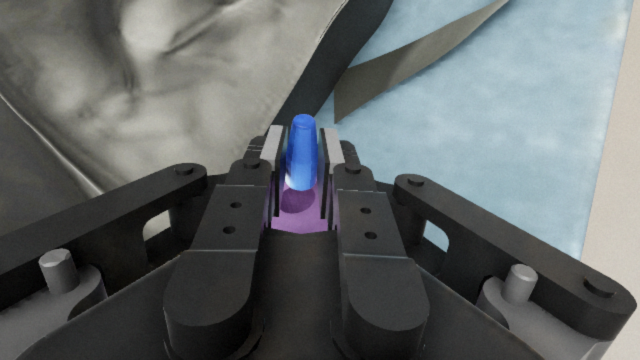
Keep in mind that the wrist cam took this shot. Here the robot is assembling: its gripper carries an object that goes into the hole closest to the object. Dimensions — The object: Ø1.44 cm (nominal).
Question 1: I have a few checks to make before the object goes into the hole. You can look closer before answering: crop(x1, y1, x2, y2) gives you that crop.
crop(220, 90, 390, 260)
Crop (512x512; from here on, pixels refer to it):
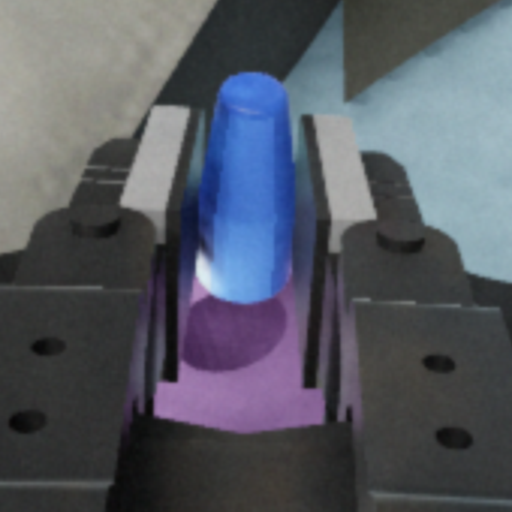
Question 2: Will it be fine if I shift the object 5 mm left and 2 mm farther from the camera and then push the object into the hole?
Not yet. Tilt the object's rear end 13° left and 10° farther from the camera, pivoting on its leading end. Then make that move, and guide it straight in.
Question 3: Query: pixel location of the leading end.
(243, 268)
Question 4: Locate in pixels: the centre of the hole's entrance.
(229, 328)
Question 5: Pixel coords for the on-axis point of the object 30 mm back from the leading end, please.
(252, 112)
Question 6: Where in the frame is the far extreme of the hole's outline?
(218, 291)
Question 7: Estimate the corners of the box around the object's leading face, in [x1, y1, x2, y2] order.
[194, 233, 291, 305]
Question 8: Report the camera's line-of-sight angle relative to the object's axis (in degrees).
42°
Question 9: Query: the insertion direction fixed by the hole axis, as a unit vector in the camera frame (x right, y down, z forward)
[0.18, 0.73, 0.66]
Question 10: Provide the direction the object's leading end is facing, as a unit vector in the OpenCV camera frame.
[-0.08, 0.67, 0.74]
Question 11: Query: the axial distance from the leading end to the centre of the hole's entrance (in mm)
13 mm
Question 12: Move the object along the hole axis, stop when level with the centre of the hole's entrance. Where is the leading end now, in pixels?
(260, 326)
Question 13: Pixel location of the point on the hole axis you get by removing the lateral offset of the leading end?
(210, 270)
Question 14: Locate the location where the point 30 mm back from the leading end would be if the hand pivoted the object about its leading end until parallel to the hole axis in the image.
(193, 101)
